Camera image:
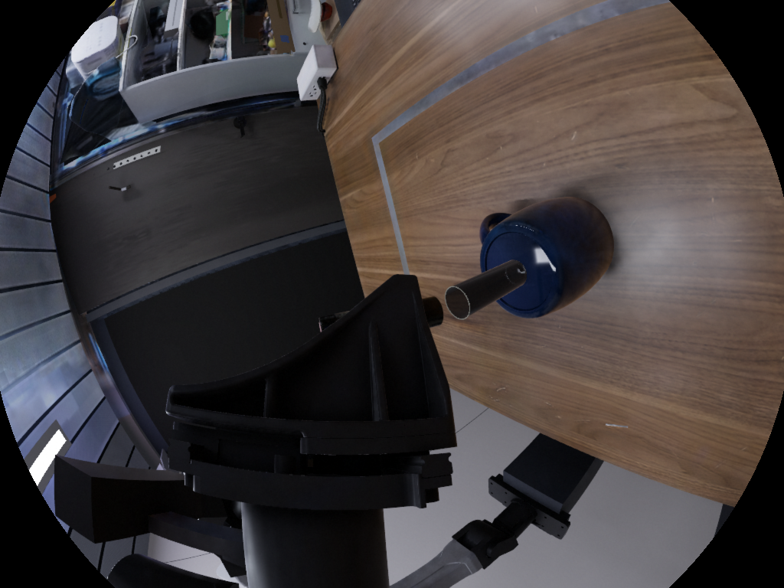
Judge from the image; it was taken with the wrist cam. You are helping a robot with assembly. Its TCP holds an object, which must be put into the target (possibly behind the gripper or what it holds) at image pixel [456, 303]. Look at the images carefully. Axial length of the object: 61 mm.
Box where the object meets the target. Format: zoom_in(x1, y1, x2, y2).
zoom_in(390, 260, 490, 360)
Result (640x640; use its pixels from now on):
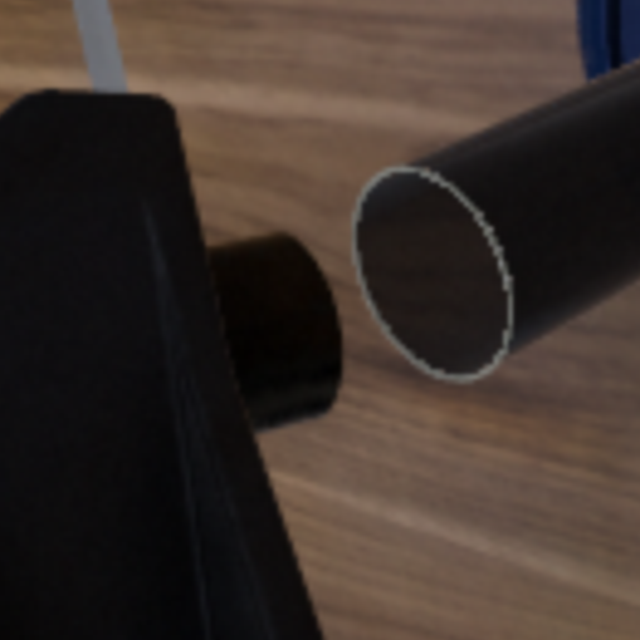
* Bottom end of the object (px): (298, 324)
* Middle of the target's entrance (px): (428, 275)
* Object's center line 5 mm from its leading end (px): (245, 337)
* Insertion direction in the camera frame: [0.83, -0.33, 0.45]
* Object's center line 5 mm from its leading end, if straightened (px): (252, 346)
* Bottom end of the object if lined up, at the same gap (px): (345, 317)
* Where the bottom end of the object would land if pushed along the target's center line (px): (380, 284)
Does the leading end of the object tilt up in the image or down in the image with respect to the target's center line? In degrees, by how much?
Down, 11 deg
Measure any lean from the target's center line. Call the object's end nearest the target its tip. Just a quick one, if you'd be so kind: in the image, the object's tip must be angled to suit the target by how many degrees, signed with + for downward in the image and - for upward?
-11°
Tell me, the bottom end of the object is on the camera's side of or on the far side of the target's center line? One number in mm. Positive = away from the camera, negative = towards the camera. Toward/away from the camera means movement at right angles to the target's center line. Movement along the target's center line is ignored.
6.5
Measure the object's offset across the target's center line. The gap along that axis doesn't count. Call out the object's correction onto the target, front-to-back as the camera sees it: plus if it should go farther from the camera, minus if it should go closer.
-6.5 mm
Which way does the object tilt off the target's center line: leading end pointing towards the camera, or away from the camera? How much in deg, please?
Towards, 7 deg
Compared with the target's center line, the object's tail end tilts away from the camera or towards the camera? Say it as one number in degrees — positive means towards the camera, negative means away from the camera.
-7
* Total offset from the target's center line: 6.6 mm
